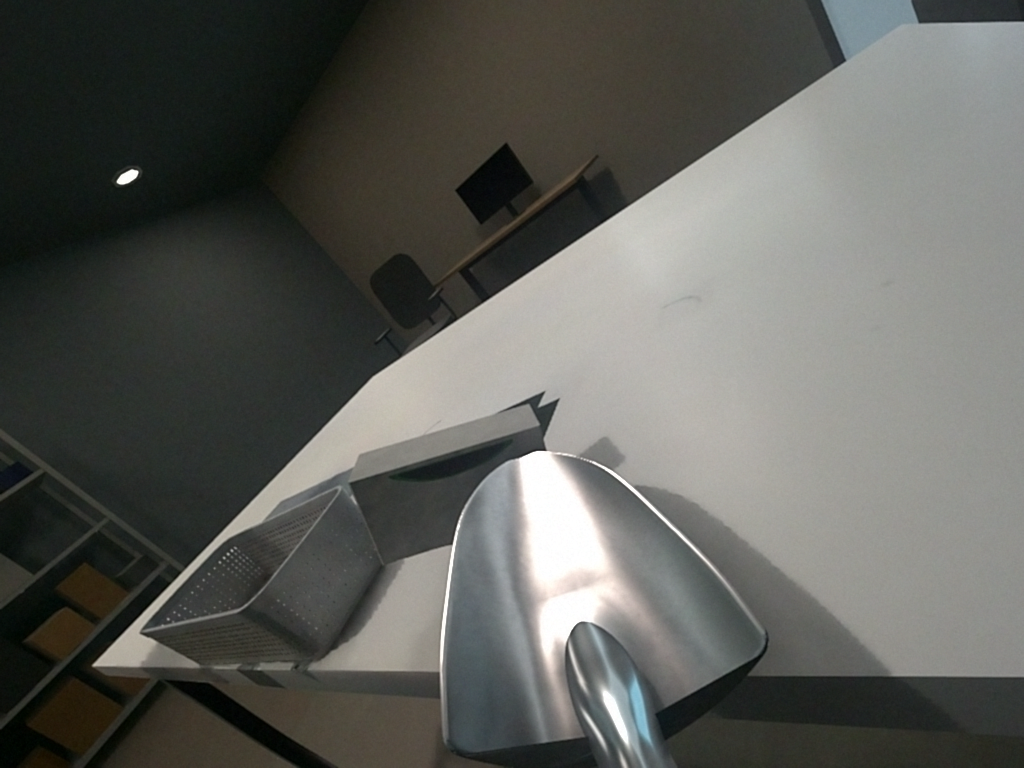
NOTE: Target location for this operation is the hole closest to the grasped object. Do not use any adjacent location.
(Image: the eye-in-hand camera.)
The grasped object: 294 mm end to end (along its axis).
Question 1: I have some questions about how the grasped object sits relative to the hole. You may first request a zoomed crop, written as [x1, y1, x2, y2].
[140, 178, 730, 768]
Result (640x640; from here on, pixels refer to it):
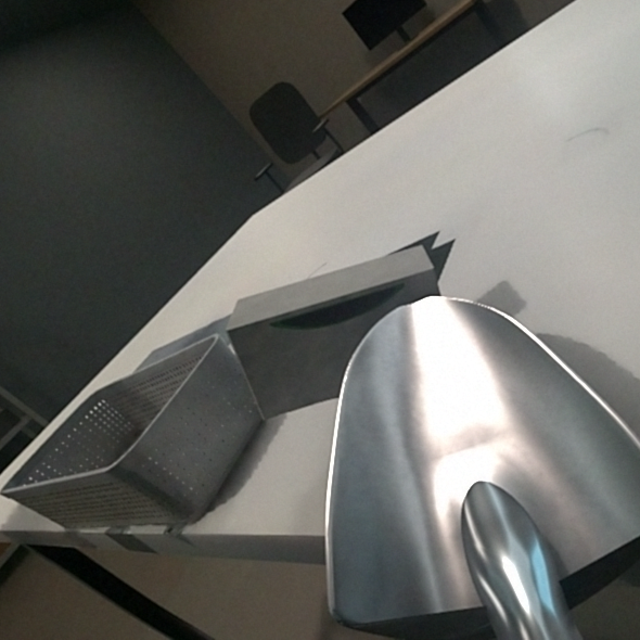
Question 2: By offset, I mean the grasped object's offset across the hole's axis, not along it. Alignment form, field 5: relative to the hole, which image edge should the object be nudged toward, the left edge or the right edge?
Left edge
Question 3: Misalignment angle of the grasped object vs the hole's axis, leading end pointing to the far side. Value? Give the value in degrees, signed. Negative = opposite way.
-2
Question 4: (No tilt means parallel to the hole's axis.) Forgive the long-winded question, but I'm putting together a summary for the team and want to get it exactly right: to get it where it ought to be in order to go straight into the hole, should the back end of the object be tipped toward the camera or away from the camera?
Toward
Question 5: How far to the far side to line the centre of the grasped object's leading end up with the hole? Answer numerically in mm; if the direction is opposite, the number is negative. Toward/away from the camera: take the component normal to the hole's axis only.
4.3
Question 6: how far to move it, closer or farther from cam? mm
farther, 4.3 mm
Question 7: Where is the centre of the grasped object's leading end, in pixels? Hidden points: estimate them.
(414, 302)
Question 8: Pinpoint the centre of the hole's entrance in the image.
(340, 312)
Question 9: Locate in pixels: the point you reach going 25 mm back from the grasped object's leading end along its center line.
(424, 331)
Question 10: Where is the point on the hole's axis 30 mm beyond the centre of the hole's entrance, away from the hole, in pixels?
(341, 345)
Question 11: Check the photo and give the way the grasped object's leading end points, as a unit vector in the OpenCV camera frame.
[-0.15, -0.30, 0.94]
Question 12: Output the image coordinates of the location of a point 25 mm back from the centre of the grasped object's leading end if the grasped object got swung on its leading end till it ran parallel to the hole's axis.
(423, 329)
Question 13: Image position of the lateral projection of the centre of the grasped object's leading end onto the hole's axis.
(340, 326)
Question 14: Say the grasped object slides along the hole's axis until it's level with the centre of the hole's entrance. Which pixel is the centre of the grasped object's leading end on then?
(409, 290)
